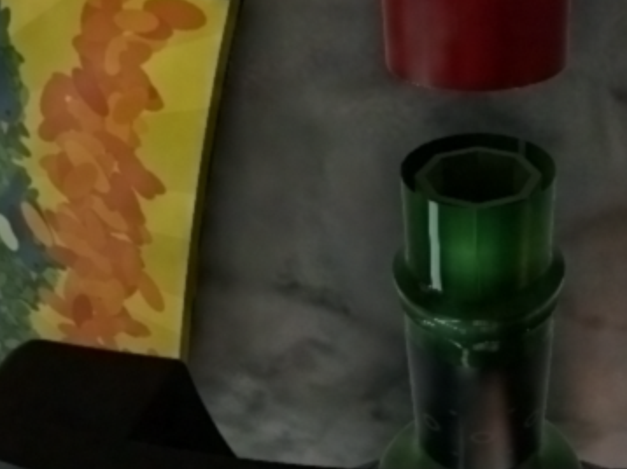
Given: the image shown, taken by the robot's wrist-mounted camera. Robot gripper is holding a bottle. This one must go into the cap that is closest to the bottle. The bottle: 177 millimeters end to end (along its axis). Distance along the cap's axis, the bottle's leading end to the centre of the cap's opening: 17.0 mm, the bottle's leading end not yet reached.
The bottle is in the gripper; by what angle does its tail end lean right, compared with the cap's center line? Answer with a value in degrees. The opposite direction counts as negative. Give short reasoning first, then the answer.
Leading end at (478, 166)
50 mm back along its center line: (479, 397)
If it were straight, that would be at (480, 395)
The difference has a component of 1.1 px left
At about 5.27 px/mm, that's 1.1 / 5.27 = 0.2 mm
Its tail end leans asin(0.2 / 50) = 0° that way
=> 0

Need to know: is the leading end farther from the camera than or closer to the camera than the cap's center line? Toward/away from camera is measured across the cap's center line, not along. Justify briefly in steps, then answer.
Leading end at (478, 166), cap at (477, 57)
Gap along the axis ≈ 17.0 mm
Pushed straight in, it lands at (476, 53)
Its miss has a component of 4.0 px farther from the camera
Scale that way ≈ 2.5 px/mm
Offset = 4.0 / 2.5 = 1.6 mm
=> Farther

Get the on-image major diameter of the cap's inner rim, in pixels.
175 px

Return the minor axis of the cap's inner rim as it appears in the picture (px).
58 px

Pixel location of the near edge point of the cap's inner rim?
(477, 90)

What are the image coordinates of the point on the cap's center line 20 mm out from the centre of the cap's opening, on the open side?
(478, 190)

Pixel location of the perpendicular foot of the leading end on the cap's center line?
(478, 172)
